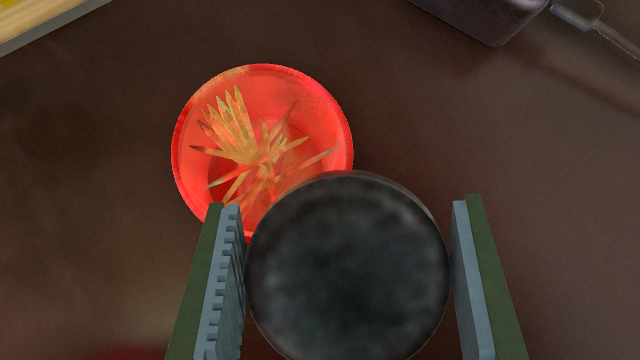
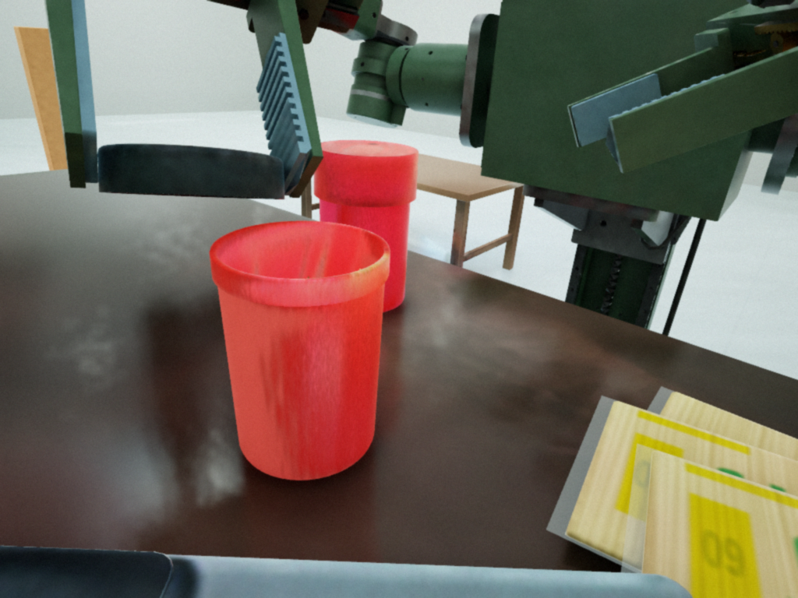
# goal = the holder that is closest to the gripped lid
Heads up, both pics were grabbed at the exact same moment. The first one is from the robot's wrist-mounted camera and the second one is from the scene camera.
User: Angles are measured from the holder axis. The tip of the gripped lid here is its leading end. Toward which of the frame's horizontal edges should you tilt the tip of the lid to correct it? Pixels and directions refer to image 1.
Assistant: Toward the bottom edge

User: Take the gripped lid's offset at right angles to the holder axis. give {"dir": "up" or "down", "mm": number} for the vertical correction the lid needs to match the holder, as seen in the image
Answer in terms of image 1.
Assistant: {"dir": "up", "mm": 31.6}

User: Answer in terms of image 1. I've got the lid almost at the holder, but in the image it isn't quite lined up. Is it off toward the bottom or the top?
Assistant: bottom

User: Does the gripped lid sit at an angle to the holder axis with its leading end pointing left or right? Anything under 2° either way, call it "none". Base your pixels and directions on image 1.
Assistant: right

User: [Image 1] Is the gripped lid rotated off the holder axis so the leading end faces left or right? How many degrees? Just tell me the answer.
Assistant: right, 6.2°
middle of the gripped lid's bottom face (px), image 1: [347, 267]
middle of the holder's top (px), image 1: [262, 152]
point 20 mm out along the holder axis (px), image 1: [261, 141]
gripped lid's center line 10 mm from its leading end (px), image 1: [346, 278]
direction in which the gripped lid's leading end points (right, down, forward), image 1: [0.05, -0.14, 0.99]
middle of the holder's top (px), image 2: [302, 245]
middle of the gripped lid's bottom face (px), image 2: [197, 196]
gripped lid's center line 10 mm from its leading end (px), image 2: [196, 162]
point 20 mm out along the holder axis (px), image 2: [300, 175]
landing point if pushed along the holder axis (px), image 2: [201, 222]
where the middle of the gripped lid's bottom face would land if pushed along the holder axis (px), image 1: [344, 267]
